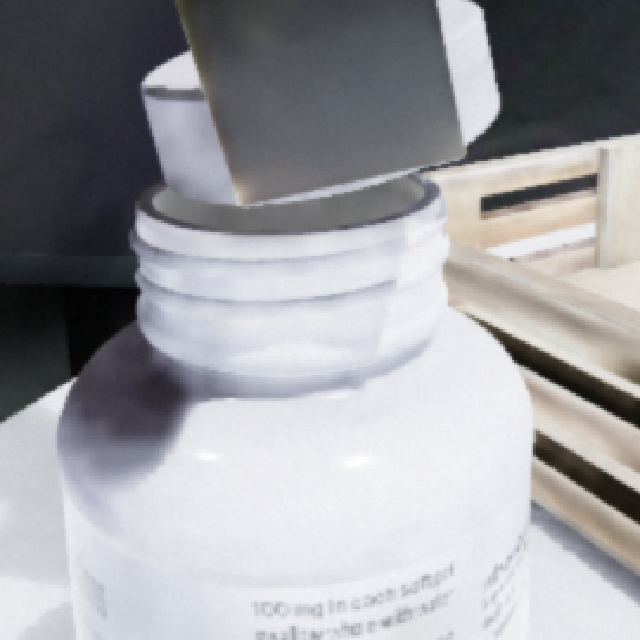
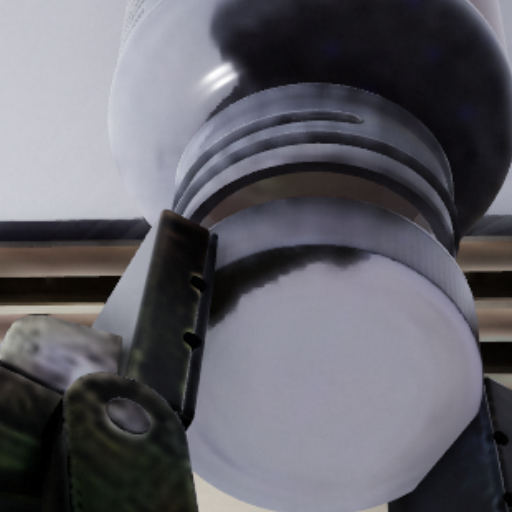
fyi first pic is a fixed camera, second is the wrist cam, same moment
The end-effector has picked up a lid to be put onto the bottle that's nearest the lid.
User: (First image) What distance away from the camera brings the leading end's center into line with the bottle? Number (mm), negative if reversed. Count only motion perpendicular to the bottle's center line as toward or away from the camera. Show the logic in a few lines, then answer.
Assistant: The first image: leading end at [330, 132], bottle at [289, 189]
The second image: leading end at [316, 337], bottle at [314, 269]
Let g be the gap along the axis, d the offset away from the first image's camera, and s the offset to the right in the first image
s ≈ 4.9 mm
In the first image it looks 6.6 mm out along the axis: 0.97 g + 0.25 d - 0.01 s = 6.6
In the second image it looks 0.1 mm across the axis (right is positive): 0.87 d - 0.49 s = 0.1
Solving: g = 6.1 mm, d = 2.9 mm
Answer: -2.9

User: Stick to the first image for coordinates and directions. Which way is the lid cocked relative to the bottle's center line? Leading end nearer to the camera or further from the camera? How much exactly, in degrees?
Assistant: 7° further

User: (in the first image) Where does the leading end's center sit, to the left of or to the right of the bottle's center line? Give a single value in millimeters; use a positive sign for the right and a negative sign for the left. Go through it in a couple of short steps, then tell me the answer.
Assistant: Leading end at [330, 132], bottle at [289, 189]
Gap along the axis ≈ 6.1 mm
Pushed straight on, it lands at [331, 182]
Its miss has a component of 41.9 px to the right
Scale that way ≈ 8.48 px/mm
Offset = 41.9 / 8.48 = 4.9 mm
Answer: +4.9

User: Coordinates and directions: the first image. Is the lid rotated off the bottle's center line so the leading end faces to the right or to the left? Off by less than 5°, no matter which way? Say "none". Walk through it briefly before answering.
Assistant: Leading end at [330, 132]
10 mm back along its center line: [311, 51]
If it were straight, that would be at [328, 47]
The difference has a component of 16.9 px to the left
At about 8.68 px/mm, that's 16.9 / 8.68 = 1.9 mm
Its rear end leans asin(1.9 / 10) = 11° that way, so its leading end points to the right
Answer: Right

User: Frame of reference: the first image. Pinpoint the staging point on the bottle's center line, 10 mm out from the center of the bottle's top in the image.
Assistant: [286, 104]

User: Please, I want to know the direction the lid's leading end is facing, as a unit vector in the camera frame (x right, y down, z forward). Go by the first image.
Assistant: [0.22, 0.93, 0.31]

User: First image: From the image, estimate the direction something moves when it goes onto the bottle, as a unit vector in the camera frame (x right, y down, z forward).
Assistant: [0.02, 0.98, 0.20]

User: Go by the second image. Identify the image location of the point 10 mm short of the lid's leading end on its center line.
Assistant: [315, 384]

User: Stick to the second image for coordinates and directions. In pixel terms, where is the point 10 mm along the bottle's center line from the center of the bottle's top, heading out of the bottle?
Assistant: [315, 328]

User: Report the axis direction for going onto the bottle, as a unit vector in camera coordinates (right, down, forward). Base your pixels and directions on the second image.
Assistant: [0.00, -0.72, 0.69]

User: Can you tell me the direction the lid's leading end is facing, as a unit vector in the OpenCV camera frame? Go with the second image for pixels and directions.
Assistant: [0.01, -0.54, 0.84]

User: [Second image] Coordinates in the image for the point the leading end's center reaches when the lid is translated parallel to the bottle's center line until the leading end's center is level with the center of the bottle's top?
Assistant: [315, 301]

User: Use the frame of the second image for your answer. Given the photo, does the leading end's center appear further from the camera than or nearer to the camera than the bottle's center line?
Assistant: Further

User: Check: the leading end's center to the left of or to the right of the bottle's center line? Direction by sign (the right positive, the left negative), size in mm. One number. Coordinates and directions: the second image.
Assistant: +0.1

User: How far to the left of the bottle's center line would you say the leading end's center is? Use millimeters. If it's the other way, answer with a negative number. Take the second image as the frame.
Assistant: -0.1
